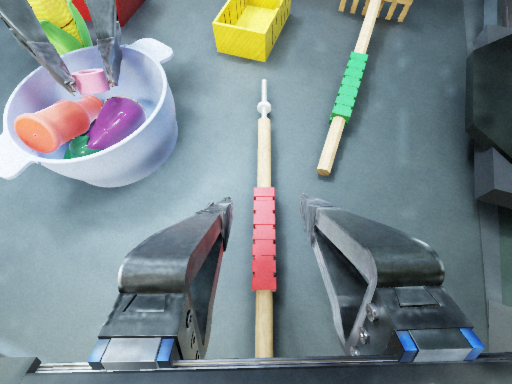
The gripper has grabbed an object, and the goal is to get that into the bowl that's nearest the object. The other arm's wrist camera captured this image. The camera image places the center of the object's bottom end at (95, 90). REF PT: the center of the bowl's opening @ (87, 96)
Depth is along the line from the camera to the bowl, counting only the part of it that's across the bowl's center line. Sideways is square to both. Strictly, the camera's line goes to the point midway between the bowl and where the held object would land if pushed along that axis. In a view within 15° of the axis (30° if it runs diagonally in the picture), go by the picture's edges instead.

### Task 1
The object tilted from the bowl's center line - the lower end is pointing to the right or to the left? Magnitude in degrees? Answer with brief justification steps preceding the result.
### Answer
Lower end at (95, 90)
10 mm back along its center line: (89, 76)
If it were straight, that would be at (86, 79)
The difference has a component of 4.5 px to the right
At about 1.47 px/mm, that's 4.5 / 1.47 = 3.1 mm
Its top leans asin(3.1 / 10) = 18° that way, so its lower end points to the left
Answer: 18° left
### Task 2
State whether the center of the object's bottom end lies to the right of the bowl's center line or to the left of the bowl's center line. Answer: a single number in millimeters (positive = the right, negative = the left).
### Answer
6.8
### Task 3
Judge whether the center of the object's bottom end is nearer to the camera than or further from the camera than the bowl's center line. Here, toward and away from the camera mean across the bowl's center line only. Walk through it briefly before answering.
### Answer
Lower end at (95, 90), bowl at (87, 96)
Gap along the axis ≈ 5.8 mm
Pushed straight in, it lands at (100, 96)
Its miss has a component of 6.8 px nearer to the camera
Scale that way ≈ 0.92 px/mm
Offset = 6.8 / 0.92 = 7.4 mm
Answer: Nearer
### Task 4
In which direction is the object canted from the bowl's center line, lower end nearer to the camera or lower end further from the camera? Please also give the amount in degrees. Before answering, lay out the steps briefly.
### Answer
Lower end at (95, 90)
10 mm back along its center line: (89, 76)
If it were straight, that would be at (86, 79)
The difference has a component of 3.5 px further from the camera
At about 0.95 px/mm, that's 3.5 / 0.95 = 3.7 mm
Its top leans asin(3.7 / 10) = 22° that way, so its lower end points nearer to the camera
Answer: 22° nearer
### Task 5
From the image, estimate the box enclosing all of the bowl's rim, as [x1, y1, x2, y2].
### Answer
[8, 46, 163, 159]
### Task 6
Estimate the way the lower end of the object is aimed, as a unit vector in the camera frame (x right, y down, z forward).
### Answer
[0.05, 0.80, 0.60]
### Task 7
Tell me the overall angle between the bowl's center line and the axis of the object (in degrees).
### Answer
28
